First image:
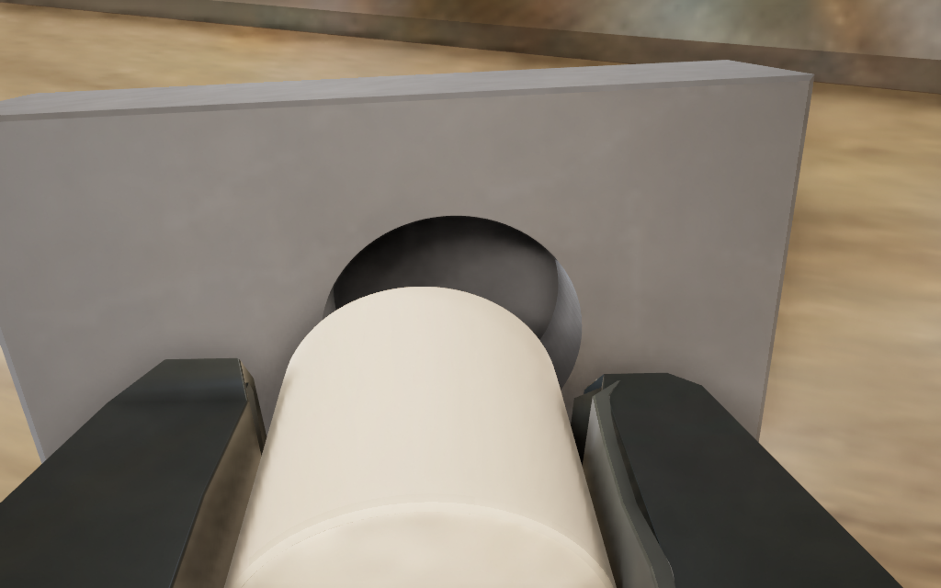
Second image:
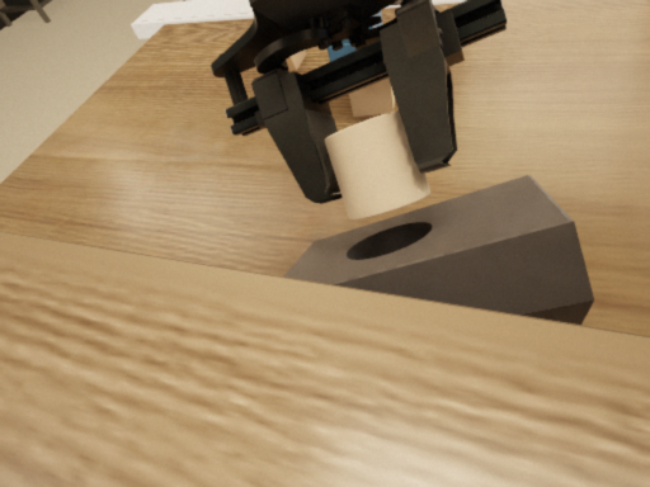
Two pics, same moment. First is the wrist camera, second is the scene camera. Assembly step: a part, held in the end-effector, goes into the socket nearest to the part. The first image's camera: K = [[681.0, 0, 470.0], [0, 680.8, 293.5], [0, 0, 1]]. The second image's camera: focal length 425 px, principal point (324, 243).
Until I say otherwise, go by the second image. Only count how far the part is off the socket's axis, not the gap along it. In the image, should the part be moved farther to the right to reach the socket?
No

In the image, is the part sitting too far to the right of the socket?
Yes

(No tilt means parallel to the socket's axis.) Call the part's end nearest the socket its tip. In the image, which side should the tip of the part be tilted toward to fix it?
Right

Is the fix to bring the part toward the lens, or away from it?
Toward the lens, 1 mm.

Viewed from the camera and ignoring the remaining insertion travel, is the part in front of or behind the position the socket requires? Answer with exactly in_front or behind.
behind

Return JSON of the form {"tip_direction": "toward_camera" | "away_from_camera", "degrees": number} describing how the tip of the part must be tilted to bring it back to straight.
{"tip_direction": "away_from_camera", "degrees": 4.3}
